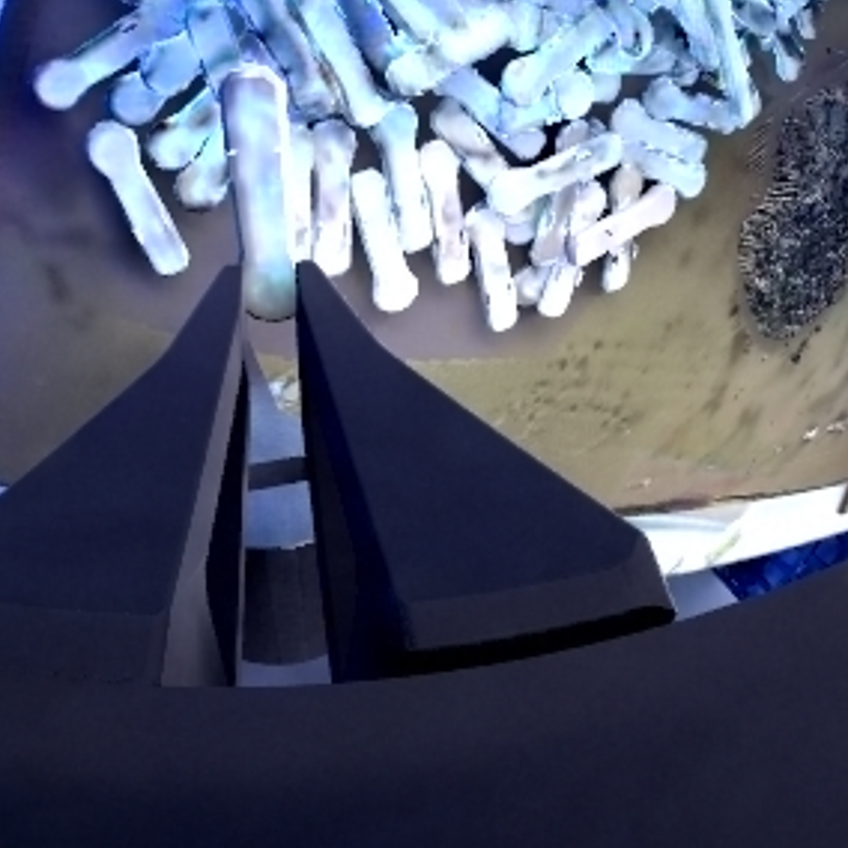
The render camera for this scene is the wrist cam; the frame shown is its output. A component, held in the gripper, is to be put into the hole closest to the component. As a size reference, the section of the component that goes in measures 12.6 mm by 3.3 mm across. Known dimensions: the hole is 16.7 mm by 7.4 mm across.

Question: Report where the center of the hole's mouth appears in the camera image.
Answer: (267, 474)
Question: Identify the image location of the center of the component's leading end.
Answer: (275, 321)
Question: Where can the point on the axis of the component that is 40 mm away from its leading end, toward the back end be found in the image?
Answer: (249, 74)
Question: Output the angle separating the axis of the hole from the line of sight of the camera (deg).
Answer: 49 degrees
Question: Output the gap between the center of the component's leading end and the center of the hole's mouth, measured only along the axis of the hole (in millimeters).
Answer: 32.1 mm
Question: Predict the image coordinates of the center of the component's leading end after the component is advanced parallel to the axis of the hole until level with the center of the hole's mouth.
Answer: (290, 470)
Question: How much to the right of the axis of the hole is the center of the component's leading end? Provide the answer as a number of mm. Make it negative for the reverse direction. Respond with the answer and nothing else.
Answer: 4.1
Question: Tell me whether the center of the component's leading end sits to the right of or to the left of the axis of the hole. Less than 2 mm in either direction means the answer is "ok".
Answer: Right
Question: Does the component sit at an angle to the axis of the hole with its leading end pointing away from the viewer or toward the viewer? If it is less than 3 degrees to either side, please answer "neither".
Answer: neither
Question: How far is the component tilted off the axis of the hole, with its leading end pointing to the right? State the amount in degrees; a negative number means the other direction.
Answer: 0
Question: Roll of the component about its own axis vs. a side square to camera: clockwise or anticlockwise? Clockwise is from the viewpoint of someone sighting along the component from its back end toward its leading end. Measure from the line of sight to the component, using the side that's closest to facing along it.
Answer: Clockwise
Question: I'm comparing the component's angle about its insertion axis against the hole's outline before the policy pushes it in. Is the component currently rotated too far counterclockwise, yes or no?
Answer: No.
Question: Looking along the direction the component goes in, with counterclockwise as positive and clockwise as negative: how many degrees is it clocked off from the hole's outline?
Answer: -16°
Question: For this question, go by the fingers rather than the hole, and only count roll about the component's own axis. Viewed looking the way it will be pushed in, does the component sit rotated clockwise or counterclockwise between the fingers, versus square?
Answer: clockwise
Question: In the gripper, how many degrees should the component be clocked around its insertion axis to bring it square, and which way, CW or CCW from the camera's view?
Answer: 7° CCW
